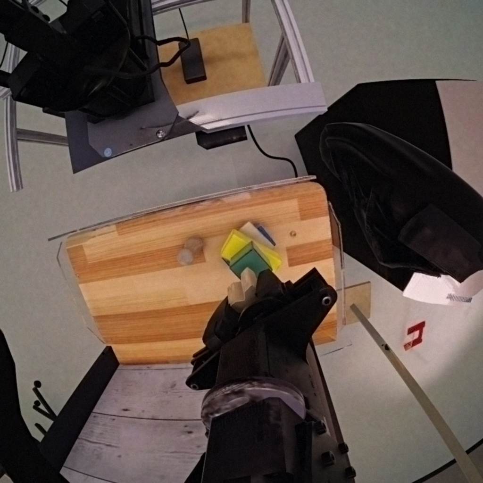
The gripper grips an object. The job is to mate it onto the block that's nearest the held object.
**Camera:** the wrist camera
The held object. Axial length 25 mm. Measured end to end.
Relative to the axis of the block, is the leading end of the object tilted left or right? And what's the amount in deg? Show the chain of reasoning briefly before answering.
Leading end at (248, 286)
20 mm back along its center line: (252, 301)
If it were straight, that would be at (249, 297)
The difference has a component of 2.4 px right
At about 1.42 px/mm, that's 2.4 / 1.42 = 1.7 mm
Its tail end leans asin(1.7 / 20) = 5° that way, so its leading end points left
=> 5° left
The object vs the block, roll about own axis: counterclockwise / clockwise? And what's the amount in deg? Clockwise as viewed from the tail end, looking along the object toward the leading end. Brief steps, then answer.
Across its leading end, its midline runs from (238, 296) to (259, 275)
Matched to the block, that would run from (236, 295) to (260, 276)
So it's rolled about 9° counterclockwise
=> 9° counterclockwise
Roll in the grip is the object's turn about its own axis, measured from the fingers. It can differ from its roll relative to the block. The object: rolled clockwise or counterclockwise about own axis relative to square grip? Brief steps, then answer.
Across its leading end, its midline runs from (238, 296) to (259, 275)
Square in the fingers, that would run from (236, 295) to (260, 276)
So it's rolled about 9° counterclockwise
=> counterclockwise
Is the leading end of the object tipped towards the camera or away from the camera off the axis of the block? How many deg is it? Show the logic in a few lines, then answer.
If it were straight, the object would be seen about 24° from end-on
It's seen about 34° from end-on
Its tail end leans 34 - 24 = 10° away from the camera, so its leading end points towards the camera
=> 10° towards
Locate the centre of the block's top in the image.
(251, 269)
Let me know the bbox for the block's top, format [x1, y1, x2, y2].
[228, 247, 273, 289]
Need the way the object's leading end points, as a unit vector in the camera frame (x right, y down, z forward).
[-0.10, -0.38, 0.92]
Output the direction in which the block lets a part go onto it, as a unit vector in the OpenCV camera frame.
[0.00, -0.24, 0.97]
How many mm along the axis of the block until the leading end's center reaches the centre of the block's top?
Hard to tell from this far: about 34 to 57 mm. A closer look would settle it.
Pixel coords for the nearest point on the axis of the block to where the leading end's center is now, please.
(253, 285)
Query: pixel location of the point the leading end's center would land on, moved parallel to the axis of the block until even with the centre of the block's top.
(247, 269)
